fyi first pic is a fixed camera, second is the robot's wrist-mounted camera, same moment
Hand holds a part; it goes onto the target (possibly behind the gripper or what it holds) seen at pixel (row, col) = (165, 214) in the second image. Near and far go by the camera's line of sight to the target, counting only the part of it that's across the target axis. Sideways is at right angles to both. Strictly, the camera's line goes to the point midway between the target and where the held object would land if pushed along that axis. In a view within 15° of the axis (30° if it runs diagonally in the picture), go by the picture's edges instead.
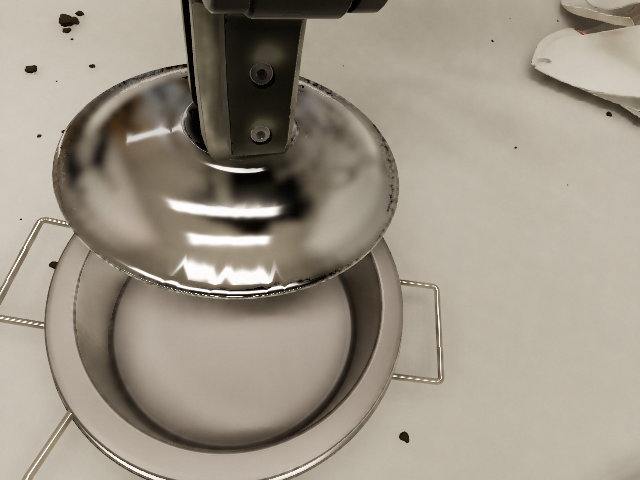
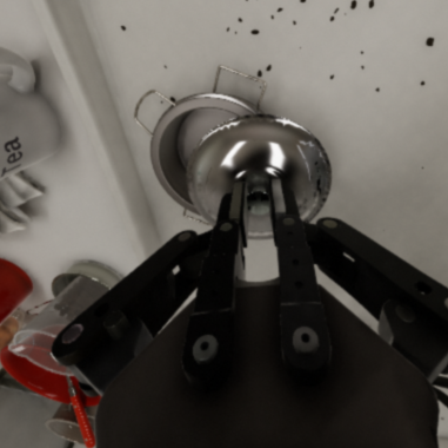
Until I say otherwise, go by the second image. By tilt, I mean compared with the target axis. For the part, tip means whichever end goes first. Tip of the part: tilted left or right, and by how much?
Left by 8°
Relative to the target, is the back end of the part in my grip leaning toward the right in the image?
Yes
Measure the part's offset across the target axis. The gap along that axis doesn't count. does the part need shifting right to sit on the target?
no
